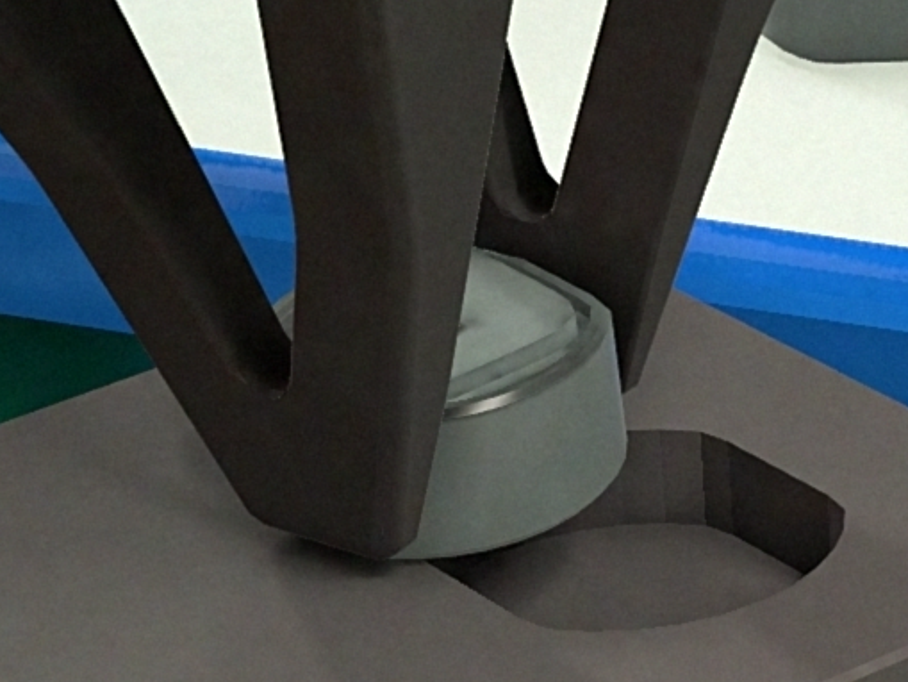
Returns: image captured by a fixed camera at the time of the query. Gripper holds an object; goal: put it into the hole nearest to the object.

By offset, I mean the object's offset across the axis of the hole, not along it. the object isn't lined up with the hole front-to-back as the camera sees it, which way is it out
back, away from the camera
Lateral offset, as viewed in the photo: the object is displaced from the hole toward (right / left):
Left
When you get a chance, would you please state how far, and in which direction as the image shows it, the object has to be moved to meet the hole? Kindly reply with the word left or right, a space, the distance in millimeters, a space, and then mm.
right 13.3 mm
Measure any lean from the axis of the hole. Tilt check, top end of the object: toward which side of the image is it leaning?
Left
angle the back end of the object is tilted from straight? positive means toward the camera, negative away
+2°
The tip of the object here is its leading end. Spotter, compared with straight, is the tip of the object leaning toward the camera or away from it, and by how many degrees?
Away from the camera, 2°
